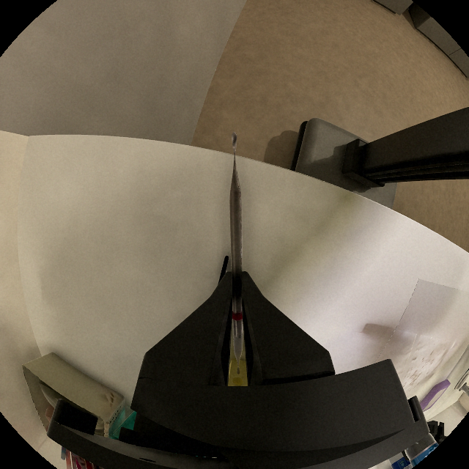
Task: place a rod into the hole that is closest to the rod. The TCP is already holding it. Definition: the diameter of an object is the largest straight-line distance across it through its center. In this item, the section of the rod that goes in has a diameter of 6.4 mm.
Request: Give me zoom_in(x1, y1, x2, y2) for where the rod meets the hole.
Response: zoom_in(200, 320, 300, 420)
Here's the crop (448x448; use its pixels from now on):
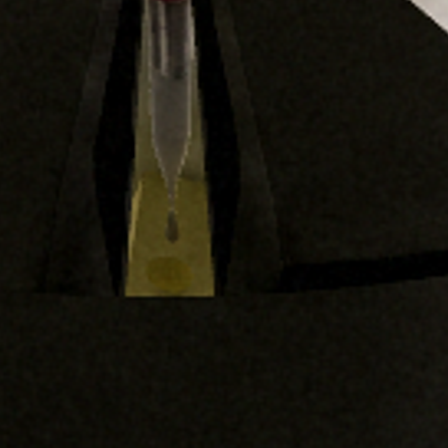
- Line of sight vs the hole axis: 41.2 degrees

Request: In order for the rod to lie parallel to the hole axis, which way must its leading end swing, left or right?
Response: Left

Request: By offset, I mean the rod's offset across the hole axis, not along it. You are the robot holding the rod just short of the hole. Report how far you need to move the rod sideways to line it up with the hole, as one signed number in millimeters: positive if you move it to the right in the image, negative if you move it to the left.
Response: +1.9 mm
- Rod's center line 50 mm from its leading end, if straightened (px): (248, 50)
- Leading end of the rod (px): (172, 241)
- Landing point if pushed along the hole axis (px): (168, 250)
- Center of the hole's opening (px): (169, 273)
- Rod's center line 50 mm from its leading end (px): (169, 70)
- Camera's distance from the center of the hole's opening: 18.5 cm
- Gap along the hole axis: 3.0 mm
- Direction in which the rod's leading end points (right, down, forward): [0.02, 0.96, 0.29]

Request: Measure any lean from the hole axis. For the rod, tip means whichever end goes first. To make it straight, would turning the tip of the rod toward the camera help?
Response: Yes

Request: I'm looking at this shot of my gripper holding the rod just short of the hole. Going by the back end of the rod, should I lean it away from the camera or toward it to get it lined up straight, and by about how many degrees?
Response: Away from the camera, 11.6°

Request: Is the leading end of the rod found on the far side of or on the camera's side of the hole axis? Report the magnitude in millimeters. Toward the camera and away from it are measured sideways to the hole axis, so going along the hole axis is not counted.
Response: Far side, 5.8 mm

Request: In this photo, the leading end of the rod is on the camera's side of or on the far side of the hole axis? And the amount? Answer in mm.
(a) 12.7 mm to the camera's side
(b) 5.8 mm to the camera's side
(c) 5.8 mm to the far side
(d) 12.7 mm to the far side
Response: c
